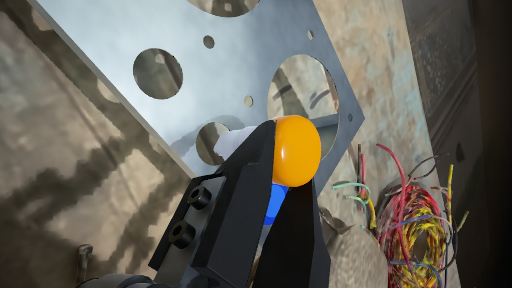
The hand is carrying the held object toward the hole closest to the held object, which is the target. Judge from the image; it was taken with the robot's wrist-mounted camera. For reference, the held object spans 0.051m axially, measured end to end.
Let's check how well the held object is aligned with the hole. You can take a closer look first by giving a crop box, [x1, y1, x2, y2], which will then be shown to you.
[170, 100, 330, 260]
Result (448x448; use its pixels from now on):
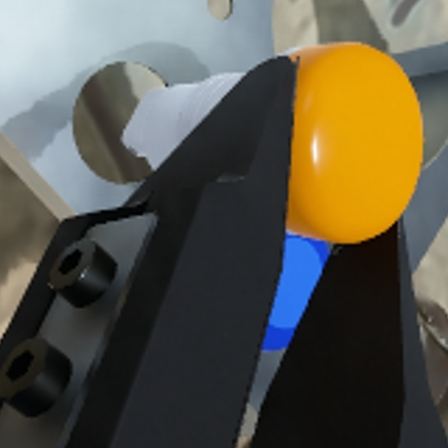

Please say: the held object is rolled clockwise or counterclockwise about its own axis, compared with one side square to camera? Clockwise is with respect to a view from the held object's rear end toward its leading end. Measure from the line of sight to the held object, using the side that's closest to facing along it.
Clockwise

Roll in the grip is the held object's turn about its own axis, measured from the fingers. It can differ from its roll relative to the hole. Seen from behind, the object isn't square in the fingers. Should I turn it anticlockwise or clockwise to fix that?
clockwise

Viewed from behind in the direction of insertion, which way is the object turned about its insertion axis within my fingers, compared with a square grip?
Anticlockwise

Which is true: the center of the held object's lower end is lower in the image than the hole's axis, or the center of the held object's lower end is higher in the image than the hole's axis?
Lower

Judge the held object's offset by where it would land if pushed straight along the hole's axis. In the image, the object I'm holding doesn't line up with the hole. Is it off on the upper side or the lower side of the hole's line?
lower

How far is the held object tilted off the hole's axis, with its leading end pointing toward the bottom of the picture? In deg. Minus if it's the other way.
0

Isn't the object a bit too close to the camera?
No

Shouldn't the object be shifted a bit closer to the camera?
Yes

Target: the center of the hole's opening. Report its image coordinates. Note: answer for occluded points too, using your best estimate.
(128, 122)

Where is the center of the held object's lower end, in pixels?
(156, 134)

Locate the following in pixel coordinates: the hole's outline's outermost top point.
(130, 61)

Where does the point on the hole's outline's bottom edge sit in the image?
(125, 184)

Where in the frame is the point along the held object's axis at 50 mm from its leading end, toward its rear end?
(375, 143)

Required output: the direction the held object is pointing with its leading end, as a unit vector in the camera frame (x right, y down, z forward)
[-0.66, -0.01, 0.75]

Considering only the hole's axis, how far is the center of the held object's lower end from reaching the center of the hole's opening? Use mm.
0.4 mm

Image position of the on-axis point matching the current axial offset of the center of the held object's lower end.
(129, 122)

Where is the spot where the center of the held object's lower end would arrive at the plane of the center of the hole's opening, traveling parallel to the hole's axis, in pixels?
(155, 134)

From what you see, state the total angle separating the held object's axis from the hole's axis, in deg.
1°
